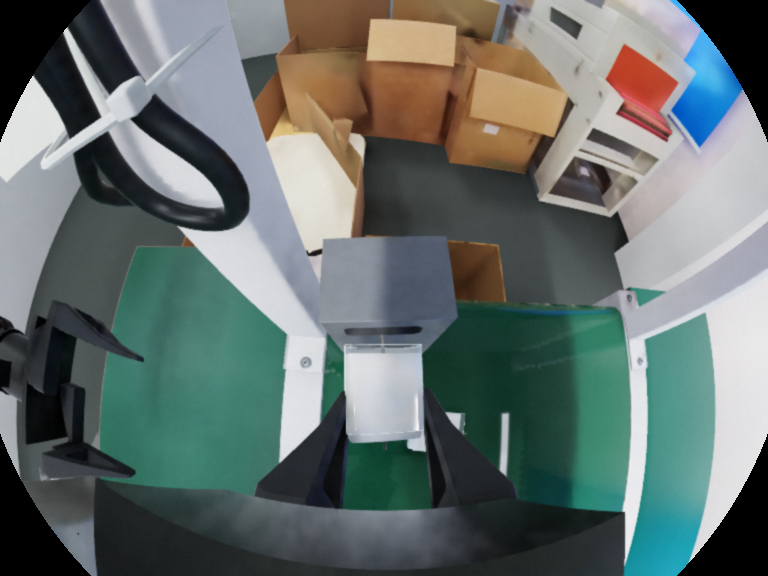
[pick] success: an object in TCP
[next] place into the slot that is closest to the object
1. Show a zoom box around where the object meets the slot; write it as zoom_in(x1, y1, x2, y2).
zoom_in(260, 270, 490, 500)
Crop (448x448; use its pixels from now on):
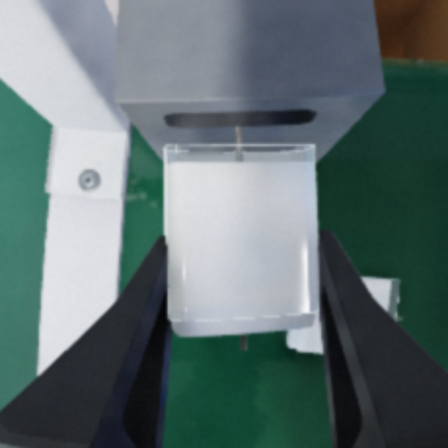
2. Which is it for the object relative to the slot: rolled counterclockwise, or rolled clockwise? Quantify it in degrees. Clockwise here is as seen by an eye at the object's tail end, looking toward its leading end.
clockwise, 12°
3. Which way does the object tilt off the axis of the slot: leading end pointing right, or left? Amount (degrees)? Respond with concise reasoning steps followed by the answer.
Leading end at x=238, y=126
50 mm back along its center line: x=242, y=302
If it were straight, that would be at x=245, y=304
The difference has a component of 2.4 px left
At about 3.69 px/mm, that's 2.4 / 3.69 = 0.7 mm
Its tail end leans asin(0.7 / 50) = 1° that way, so its leading end points right
Answer: right, 1°
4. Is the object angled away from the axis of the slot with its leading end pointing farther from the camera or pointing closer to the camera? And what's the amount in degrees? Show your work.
If it were straight, the object would be seen about 78° from end-on
It's seen about 81° from end-on
Its tail end leans 81 - 78 = 3° farther from the camera, so its leading end points closer to the camera
Answer: closer, 3°
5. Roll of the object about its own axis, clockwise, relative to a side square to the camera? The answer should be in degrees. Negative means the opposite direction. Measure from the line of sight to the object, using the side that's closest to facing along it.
13
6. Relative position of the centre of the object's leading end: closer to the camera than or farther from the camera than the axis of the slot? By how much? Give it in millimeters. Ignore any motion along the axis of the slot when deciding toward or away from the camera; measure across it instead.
Can't tell exactly from this view: somewhere between 9.0 mm closer and 2.0 mm farther. A closer look or another angle would help.
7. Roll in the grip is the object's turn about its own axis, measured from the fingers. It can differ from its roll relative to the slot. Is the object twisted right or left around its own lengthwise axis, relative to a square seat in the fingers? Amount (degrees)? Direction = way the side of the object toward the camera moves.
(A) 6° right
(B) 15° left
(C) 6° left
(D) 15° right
D
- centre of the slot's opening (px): x=240, y=119
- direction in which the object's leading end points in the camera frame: [-0.02, -0.95, 0.32]
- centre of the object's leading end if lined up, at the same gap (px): x=240, y=127
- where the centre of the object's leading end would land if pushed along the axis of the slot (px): x=238, y=118
